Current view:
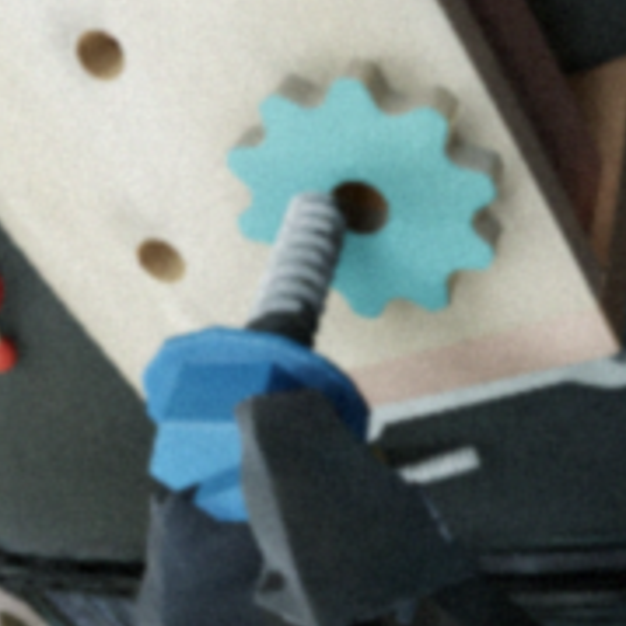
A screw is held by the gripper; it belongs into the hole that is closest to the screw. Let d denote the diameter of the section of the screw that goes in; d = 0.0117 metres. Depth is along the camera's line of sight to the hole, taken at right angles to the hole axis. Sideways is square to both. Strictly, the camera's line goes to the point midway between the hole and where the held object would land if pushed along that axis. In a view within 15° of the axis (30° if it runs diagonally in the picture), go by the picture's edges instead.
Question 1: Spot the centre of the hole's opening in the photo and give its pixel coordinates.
(358, 208)
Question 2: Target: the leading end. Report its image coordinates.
(316, 212)
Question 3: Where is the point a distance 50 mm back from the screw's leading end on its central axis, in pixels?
(245, 429)
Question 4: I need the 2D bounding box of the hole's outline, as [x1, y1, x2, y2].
[327, 181, 389, 235]
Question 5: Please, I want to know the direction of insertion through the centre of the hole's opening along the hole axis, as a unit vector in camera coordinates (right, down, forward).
[0.26, -0.63, 0.74]
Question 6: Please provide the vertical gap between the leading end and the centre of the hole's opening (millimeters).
4 mm
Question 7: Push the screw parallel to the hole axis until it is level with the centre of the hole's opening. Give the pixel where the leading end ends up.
(324, 199)
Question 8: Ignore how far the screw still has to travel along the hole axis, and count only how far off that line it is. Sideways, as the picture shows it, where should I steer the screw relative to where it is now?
Further right
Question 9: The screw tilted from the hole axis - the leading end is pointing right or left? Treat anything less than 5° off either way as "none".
left
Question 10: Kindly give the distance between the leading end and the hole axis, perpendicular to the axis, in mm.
7 mm
